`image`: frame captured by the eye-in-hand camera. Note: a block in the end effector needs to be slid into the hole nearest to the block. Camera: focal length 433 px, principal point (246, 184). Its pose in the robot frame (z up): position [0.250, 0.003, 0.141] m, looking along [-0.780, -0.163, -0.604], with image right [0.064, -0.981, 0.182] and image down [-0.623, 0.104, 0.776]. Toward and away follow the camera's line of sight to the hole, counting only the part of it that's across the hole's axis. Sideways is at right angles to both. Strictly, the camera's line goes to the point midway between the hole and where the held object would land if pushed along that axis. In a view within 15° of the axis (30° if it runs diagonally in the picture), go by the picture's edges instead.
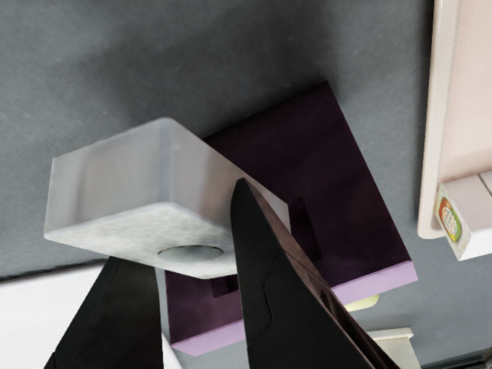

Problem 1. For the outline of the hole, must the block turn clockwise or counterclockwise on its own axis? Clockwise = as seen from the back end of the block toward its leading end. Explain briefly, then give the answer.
Across its leading end, its midline runs from (243, 215) to (248, 272)
Matched to the hole, that would run from (238, 217) to (253, 270)
So it's rolled about 12° clockwise
So: Counterclockwise

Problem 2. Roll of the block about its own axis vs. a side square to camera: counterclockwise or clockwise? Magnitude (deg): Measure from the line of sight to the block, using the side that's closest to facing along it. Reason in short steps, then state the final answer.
Across its leading end, its midline runs from (243, 215) to (248, 272)
Square to the camera, that would run from (258, 216) to (233, 270)
So it's rolled about 33° counterclockwise
So: 33° counterclockwise

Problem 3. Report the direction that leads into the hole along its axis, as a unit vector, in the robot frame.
[-0.88, -0.48, 0.00]

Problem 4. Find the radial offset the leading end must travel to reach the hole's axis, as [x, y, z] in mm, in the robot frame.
[1.4, -2.6, 0.3]

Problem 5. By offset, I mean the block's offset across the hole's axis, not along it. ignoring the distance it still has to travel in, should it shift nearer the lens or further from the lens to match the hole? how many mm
nearer the lens, 1.6 mm

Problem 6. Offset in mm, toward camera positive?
-1.6 mm

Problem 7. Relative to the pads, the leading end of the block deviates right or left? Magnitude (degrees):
0°

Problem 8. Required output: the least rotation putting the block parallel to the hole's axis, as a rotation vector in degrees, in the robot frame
[-5, 9, -5]

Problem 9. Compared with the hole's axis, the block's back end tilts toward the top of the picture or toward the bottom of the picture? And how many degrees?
9° down

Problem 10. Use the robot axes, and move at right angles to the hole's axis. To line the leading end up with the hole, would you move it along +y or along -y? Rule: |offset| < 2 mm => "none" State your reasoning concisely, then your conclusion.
Move toward the bottom of the picture ≈ -2.4 mm, along [-0.42, 0.77, 0.48]
Move to the far side ≈ -1.6 mm, along [-0.23, 0.42, -0.88]
y: -2.4 × 0.77 + -1.6 × 0.42 = -2.5 mm
So: -y

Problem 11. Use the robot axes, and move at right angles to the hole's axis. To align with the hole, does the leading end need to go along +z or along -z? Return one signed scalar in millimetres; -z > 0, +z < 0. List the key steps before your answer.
Move toward the bottom of the picture ≈ -2.4 mm, along [-0.42, 0.77, 0.48]
Move to the far side ≈ -1.6 mm, along [-0.23, 0.42, -0.88]
z: -2.4 × 0.48 + -1.6 × -0.88 = 0.3 mm
So: -0.3

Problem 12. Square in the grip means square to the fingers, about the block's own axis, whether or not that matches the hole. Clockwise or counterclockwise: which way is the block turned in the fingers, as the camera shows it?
clockwise

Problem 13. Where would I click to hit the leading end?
(246, 243)

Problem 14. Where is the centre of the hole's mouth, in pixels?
(258, 246)

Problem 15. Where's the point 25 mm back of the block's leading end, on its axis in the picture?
(209, 226)

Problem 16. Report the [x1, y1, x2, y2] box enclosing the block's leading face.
[202, 205, 296, 280]

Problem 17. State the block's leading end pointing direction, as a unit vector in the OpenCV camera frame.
[0.45, 0.32, 0.83]

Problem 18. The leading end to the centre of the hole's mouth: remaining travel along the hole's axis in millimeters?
4.8 mm

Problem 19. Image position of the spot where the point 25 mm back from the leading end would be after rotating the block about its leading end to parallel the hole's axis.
(213, 211)

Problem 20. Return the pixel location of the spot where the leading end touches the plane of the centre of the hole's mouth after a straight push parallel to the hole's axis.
(251, 248)
